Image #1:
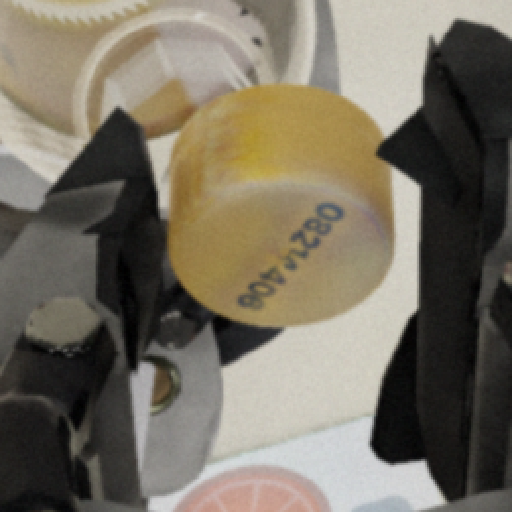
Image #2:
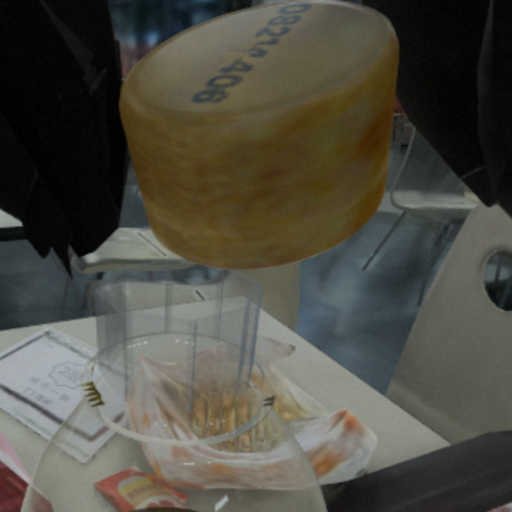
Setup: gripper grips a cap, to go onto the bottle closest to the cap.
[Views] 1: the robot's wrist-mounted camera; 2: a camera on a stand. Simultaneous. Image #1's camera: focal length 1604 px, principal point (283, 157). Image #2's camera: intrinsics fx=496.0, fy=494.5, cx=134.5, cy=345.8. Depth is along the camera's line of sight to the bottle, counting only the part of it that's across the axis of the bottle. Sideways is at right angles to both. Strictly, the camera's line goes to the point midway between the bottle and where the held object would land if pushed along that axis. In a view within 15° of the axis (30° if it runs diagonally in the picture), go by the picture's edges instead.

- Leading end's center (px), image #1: (280, 163)
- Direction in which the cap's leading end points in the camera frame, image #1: [-0.01, -0.69, 0.72]
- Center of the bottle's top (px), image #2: (179, 286)
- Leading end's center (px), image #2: (259, 194)
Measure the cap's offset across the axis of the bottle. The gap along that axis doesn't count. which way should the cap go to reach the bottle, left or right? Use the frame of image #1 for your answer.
left
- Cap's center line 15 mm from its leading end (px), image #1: (281, 246)
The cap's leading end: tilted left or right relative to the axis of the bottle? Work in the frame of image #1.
Right
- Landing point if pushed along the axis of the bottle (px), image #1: (260, 129)
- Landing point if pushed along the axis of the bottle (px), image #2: (248, 284)
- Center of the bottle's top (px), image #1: (192, 147)
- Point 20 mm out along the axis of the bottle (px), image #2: (185, 132)
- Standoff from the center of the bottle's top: 13 mm
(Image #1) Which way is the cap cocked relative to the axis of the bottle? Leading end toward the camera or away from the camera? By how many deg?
Toward, 15°
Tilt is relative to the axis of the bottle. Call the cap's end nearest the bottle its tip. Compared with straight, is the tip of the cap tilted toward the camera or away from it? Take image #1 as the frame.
The tip is tilted 15° toward the camera.
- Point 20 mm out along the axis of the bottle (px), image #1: (220, 206)
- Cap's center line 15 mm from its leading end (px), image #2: (248, 74)
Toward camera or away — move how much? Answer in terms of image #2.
2 mm toward the camera.
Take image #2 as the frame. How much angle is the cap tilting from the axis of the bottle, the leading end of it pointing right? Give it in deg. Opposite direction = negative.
11
